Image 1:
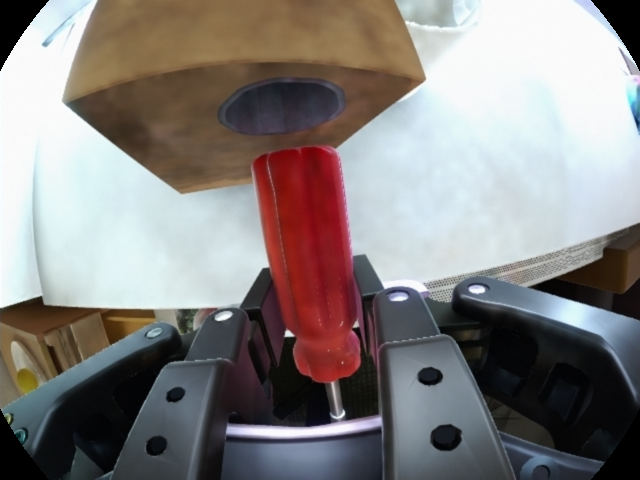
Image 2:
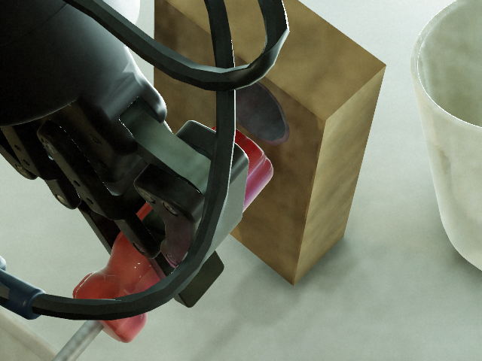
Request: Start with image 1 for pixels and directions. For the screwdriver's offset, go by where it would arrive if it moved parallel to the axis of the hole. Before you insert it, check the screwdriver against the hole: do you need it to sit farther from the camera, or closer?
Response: Closer

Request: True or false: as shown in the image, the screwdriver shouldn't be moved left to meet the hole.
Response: False

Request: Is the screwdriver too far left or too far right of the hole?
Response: right

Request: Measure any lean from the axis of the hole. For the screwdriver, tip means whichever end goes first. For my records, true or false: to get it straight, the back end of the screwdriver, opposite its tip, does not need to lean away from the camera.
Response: True
